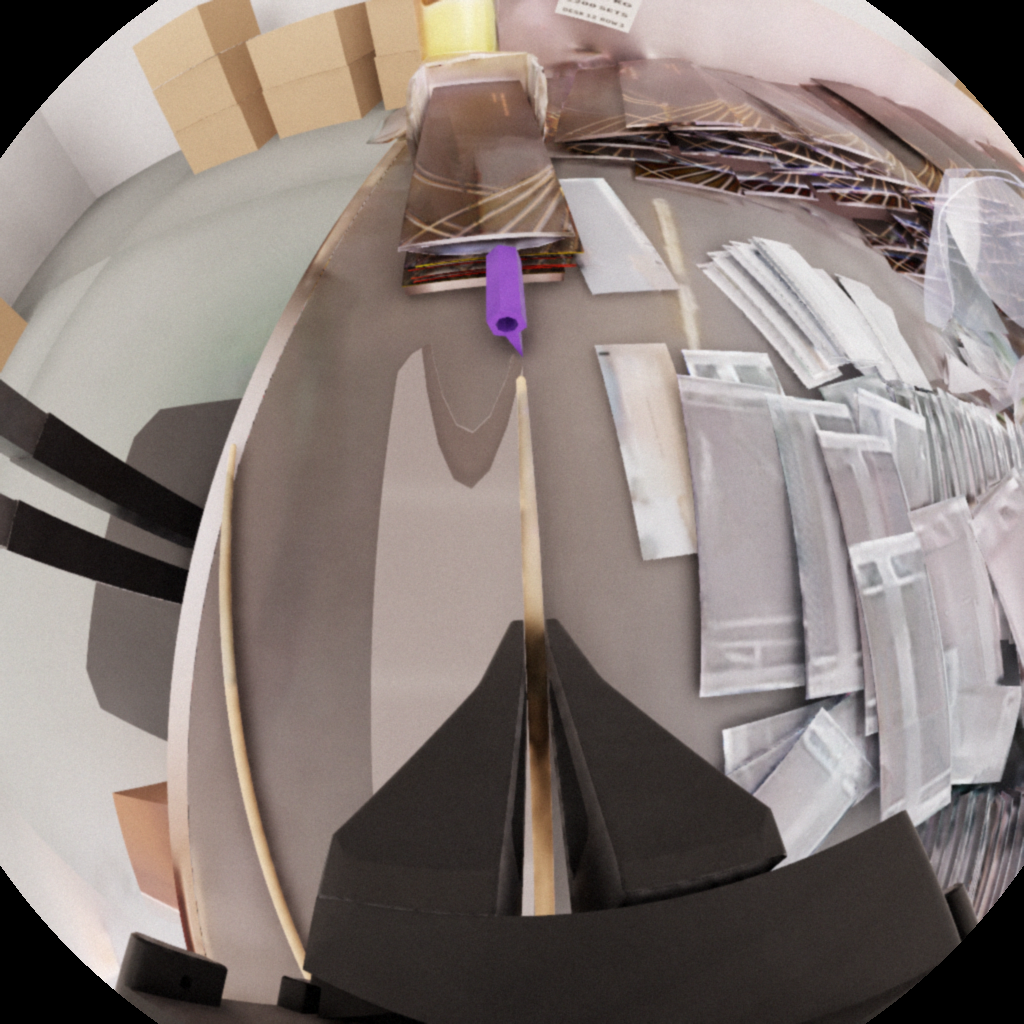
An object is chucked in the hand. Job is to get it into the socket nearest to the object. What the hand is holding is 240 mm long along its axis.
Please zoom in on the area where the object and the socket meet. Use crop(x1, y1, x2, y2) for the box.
crop(440, 280, 620, 460)
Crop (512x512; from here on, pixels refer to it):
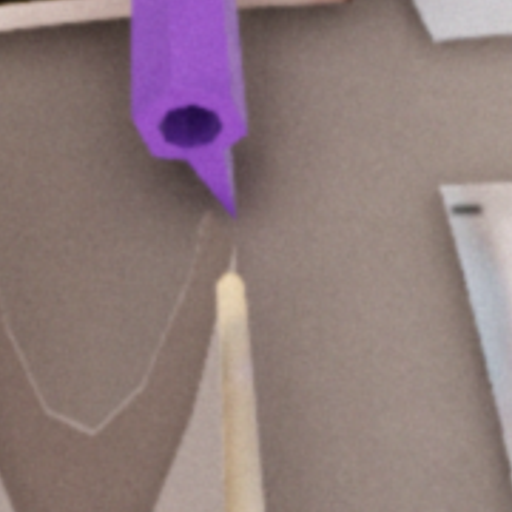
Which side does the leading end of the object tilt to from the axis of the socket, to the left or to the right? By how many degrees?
0.2° right
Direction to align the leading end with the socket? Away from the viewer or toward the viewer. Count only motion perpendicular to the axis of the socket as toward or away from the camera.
away
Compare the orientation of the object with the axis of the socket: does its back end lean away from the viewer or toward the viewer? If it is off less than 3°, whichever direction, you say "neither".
toward
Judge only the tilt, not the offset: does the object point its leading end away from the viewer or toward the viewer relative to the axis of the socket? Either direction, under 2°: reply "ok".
away
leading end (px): (230, 278)
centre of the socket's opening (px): (190, 127)
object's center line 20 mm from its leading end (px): (238, 410)
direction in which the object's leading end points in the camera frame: [-0.03, -0.91, 0.41]
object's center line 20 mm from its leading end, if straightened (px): (239, 418)
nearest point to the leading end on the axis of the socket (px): (198, 288)
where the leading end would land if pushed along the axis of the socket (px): (219, 116)
